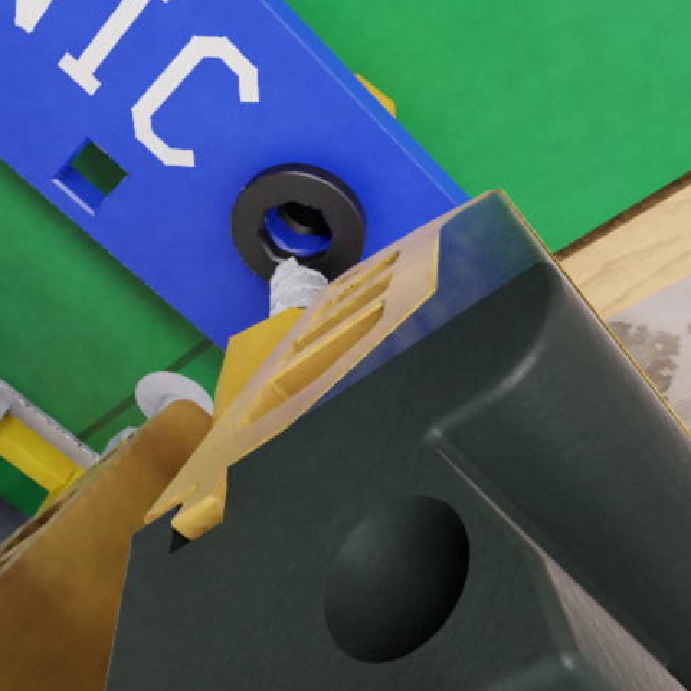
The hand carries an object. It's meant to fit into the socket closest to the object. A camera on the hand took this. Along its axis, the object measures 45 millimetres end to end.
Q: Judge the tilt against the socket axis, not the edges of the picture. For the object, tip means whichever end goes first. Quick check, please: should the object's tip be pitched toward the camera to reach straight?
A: Yes
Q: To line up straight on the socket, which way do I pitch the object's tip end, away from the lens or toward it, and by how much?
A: Toward the lens, 8°
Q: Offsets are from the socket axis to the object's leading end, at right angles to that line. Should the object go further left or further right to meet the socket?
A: left
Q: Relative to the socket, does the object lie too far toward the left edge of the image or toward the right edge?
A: It lies too far toward the right edge.
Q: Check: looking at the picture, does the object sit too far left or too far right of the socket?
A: Too far right
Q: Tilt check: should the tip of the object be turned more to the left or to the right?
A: right
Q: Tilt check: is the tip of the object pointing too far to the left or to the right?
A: left
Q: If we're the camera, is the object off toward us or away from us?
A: away from us
